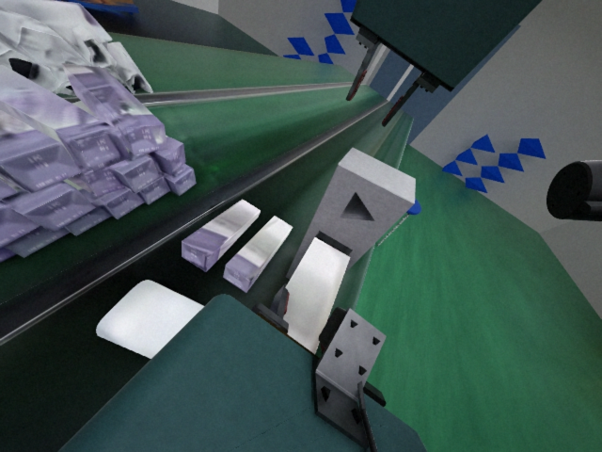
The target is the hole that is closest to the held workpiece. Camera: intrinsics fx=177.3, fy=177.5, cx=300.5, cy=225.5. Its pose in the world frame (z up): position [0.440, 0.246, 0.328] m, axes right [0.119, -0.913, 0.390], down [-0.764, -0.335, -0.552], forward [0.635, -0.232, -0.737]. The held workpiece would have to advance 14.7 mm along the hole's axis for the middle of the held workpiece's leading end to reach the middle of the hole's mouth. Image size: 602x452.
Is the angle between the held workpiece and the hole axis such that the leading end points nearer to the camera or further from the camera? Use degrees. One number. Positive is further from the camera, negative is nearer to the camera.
-3.5

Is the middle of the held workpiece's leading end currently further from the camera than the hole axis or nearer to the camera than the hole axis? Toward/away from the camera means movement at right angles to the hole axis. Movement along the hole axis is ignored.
nearer

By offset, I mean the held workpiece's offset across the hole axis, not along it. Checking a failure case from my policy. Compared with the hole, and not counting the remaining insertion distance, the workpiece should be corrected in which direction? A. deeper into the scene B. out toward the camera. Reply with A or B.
A

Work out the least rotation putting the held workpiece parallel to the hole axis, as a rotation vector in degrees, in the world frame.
[1, 3, -2]

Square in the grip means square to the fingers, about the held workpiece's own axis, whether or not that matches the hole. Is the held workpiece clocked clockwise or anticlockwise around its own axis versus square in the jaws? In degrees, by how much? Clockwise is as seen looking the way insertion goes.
anticlockwise, 14.4 degrees

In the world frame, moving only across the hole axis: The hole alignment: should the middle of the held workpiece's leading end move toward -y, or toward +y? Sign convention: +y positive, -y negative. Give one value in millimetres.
0

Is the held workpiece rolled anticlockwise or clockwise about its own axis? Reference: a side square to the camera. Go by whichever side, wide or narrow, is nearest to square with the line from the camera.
clockwise

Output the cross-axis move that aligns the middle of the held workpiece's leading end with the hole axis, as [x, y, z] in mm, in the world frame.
[-0.1, -0.3, -3.3]
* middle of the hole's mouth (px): (329, 249)
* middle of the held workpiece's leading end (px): (326, 255)
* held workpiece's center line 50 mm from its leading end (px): (310, 287)
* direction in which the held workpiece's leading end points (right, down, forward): [0.45, -0.63, 0.63]
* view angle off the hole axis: 49.1 degrees
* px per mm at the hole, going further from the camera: 0.5
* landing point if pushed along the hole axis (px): (330, 248)
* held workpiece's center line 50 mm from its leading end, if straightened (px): (310, 286)
